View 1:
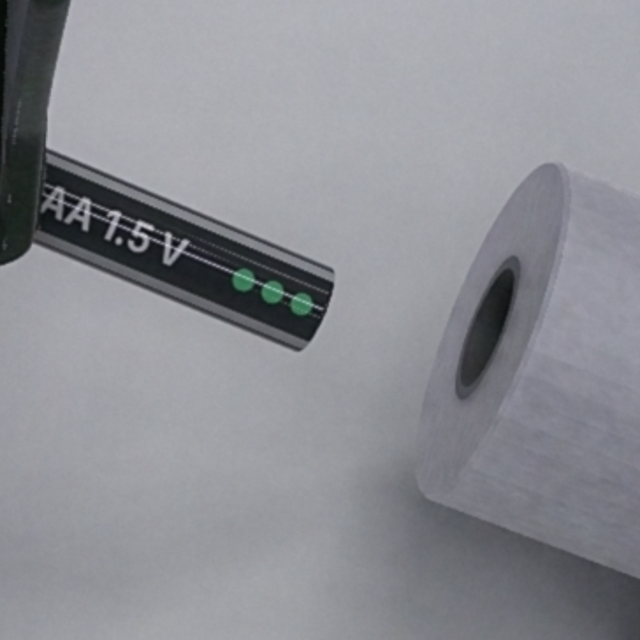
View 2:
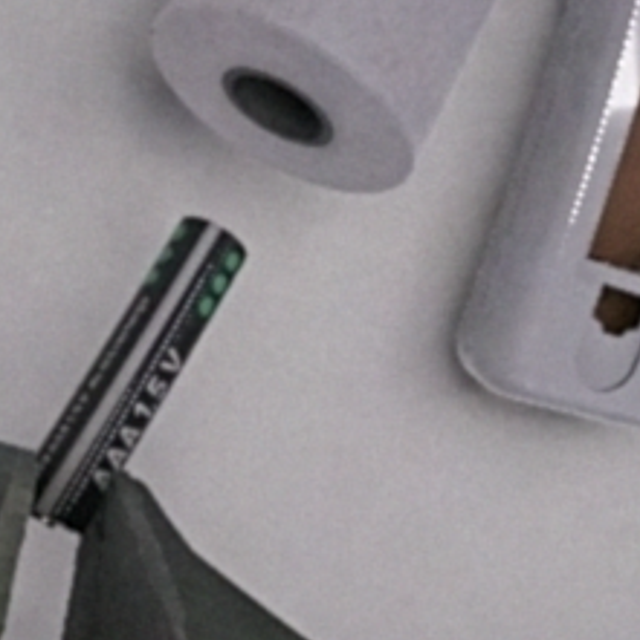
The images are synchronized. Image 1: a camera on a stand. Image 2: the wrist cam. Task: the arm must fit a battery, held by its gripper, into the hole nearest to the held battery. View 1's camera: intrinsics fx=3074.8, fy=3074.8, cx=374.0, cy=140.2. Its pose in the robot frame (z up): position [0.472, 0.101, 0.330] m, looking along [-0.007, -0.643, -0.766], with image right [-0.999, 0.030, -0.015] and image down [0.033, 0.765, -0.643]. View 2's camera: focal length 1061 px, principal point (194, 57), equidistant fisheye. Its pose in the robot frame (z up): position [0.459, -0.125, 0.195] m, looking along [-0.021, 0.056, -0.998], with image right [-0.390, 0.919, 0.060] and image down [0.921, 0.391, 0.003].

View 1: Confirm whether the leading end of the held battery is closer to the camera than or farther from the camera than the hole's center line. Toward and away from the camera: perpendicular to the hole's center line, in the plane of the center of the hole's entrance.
Farther
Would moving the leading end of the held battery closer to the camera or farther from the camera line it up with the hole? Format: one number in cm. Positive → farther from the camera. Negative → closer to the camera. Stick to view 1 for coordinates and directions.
-0.23
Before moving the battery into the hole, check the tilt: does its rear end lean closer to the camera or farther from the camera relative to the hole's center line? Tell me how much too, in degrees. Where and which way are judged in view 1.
Closer, 3°
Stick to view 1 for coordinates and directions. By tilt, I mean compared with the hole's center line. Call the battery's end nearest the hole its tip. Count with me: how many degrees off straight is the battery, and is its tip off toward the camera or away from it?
3 degrees, away from the camera.
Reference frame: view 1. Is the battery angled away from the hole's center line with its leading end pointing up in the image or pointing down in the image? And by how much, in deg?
Down, 1°
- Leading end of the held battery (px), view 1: (318, 311)
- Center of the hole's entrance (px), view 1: (487, 327)
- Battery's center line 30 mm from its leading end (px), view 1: (71, 208)
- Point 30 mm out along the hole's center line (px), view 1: (239, 231)
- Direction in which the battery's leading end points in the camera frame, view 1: [0.90, 0.39, 0.22]
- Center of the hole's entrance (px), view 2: (276, 108)
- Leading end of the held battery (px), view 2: (215, 234)
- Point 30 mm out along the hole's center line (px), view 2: (161, 294)
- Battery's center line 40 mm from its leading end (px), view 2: (58, 494)
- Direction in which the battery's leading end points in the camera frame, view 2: [0.48, -0.74, 0.46]
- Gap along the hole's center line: 1.81 cm
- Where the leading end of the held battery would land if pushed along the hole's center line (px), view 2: (280, 128)
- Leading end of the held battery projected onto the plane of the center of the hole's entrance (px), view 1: (466, 368)
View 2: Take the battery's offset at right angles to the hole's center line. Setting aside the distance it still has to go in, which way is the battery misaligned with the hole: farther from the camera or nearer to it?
Farther
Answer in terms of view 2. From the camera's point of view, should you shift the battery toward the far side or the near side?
The near side
